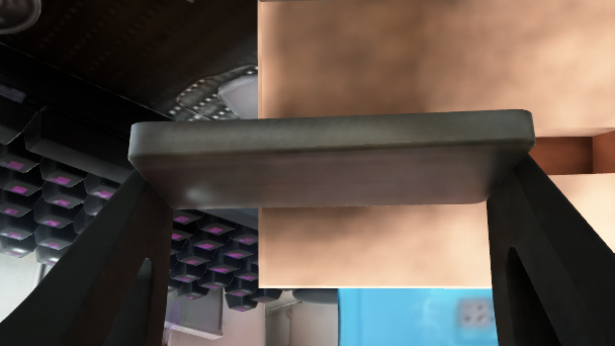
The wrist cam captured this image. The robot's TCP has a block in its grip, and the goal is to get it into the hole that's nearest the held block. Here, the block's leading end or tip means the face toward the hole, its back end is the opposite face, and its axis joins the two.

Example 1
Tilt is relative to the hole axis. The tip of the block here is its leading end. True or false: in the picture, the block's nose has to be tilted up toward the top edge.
True
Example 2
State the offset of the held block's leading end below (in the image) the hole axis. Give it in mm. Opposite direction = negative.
9
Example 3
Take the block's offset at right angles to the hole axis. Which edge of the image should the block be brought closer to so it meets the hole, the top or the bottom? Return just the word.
top
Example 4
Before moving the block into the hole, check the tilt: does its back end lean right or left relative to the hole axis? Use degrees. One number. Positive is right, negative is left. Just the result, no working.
0
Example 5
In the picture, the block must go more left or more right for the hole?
More right
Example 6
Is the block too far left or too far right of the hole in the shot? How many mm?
Left, 30 mm
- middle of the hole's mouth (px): (474, 155)
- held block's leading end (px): (326, 196)
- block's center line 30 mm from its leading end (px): (322, 130)
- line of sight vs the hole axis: 13°
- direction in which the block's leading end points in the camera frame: [0.07, 0.34, 0.94]
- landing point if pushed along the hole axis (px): (327, 197)
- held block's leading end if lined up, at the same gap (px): (498, 146)
